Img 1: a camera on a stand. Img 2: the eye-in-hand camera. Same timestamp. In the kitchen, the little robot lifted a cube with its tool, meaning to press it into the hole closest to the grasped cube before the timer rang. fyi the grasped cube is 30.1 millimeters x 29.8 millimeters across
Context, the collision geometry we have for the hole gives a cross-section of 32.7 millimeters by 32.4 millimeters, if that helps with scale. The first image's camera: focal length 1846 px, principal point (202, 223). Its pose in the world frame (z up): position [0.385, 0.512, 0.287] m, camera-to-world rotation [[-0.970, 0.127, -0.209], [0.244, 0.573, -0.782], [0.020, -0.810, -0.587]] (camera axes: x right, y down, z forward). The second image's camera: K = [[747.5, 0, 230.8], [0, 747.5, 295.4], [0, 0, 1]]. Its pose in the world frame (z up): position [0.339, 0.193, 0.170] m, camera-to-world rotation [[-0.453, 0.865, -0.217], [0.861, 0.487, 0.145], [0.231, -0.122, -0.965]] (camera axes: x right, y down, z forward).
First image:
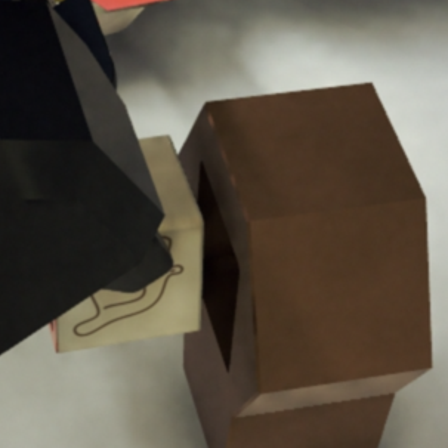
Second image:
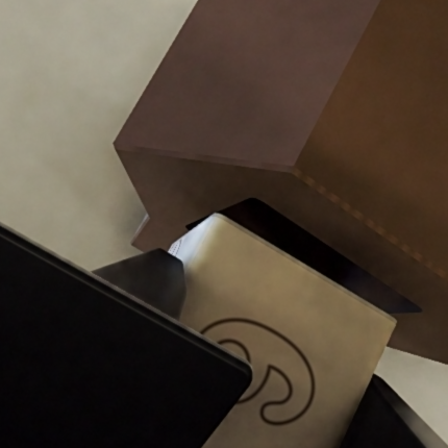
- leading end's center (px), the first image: (184, 232)
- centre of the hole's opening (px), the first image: (214, 267)
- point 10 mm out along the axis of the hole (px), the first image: (167, 273)
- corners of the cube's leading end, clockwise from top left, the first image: (168, 131), (204, 220), (201, 333), (167, 242)
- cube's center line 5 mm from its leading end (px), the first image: (161, 235)
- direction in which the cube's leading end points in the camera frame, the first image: [0.97, -0.14, 0.21]
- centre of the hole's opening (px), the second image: (294, 265)
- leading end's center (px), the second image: (275, 278)
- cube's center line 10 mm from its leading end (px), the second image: (245, 336)
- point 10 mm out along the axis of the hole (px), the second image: (267, 318)
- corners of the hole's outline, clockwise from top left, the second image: (182, 226), (254, 195), (427, 312), (323, 316)
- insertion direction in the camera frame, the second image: [0.45, -0.86, 0.22]
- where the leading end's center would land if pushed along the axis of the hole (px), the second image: (291, 247)
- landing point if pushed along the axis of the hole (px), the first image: (211, 228)

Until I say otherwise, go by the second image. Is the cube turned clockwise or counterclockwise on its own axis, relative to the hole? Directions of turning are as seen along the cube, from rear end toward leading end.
counterclockwise

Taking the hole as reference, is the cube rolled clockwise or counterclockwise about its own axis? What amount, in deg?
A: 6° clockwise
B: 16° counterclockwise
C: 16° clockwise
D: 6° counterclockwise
D

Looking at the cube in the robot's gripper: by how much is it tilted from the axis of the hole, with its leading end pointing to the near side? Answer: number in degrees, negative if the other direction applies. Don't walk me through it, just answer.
1

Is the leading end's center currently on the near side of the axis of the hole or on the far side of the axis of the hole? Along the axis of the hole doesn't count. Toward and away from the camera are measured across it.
near side

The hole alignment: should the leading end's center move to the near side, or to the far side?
far side

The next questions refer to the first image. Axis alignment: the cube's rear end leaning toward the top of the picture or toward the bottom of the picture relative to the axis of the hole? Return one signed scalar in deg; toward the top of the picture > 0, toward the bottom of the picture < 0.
-1
